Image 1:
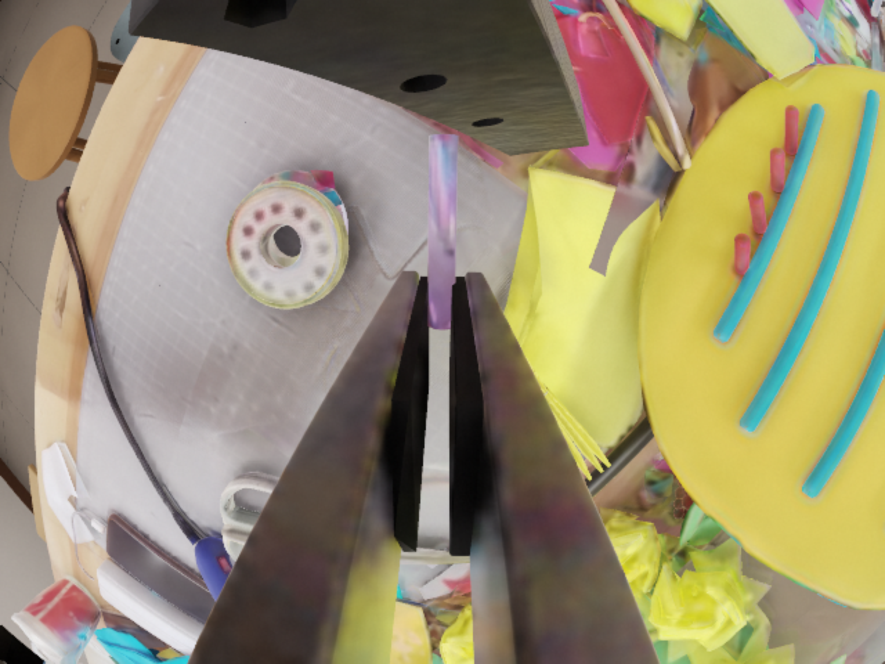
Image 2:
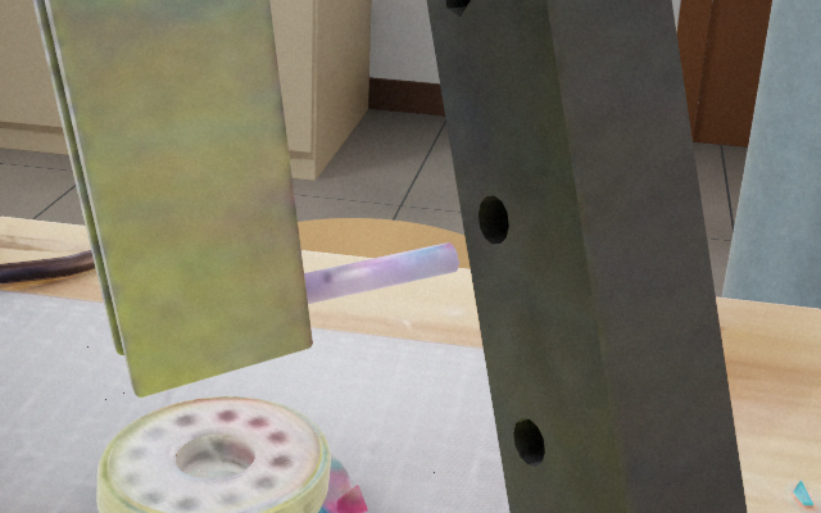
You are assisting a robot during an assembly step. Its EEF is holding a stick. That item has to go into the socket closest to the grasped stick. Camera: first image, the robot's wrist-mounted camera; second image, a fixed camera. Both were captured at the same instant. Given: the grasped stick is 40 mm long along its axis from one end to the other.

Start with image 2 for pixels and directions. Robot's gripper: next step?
Tilt the stick's rear end 10° to the near side, pivoting on its leading end. Move the stick 5.0 mm toward the top of the picture. Then guide it straight in.

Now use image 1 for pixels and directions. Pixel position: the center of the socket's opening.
[423, 83]

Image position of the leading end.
[443, 135]

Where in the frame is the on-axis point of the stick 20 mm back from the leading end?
[442, 231]

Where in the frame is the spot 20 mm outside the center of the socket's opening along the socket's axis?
[438, 180]

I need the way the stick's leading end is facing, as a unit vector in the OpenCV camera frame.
[0.01, -0.94, -0.34]

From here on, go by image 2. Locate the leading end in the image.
[452, 257]

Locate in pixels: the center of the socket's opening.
[493, 220]

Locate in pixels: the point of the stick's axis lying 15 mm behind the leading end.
[373, 274]

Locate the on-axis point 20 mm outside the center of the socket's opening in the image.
[399, 239]

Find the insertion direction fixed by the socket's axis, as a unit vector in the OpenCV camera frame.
[0.85, -0.18, 0.50]

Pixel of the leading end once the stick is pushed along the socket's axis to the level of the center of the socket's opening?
[499, 247]

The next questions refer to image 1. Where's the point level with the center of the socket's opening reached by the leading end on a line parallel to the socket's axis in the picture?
[436, 89]
